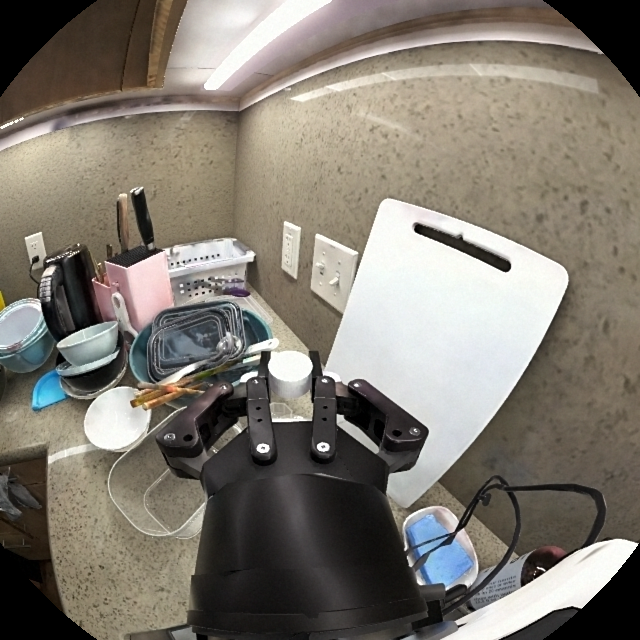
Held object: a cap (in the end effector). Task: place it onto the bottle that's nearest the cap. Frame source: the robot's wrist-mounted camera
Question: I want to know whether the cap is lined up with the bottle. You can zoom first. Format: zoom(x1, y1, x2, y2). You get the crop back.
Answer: zoom(230, 340, 330, 440)
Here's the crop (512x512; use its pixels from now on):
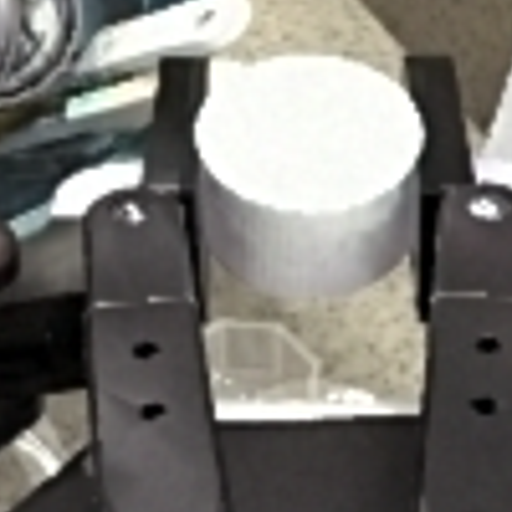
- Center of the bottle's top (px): [243, 377]
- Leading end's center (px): [309, 215]
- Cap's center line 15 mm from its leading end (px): [309, 138]
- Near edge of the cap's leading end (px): [309, 300]
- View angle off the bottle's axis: 37.3 degrees
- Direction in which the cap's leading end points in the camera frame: [-0.07, 0.83, 0.56]
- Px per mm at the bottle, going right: 6.5
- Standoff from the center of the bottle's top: 34.6 mm
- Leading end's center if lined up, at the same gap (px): [241, 225]
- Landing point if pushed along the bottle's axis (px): [302, 367]
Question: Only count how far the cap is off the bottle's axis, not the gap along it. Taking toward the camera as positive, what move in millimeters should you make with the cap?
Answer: 2.3 mm
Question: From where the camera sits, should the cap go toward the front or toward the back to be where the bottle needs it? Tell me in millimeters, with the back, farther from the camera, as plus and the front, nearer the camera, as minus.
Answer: -2.3 mm
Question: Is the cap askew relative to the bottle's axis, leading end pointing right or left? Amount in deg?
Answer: Right, 1.8 degrees
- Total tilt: 2.3 degrees
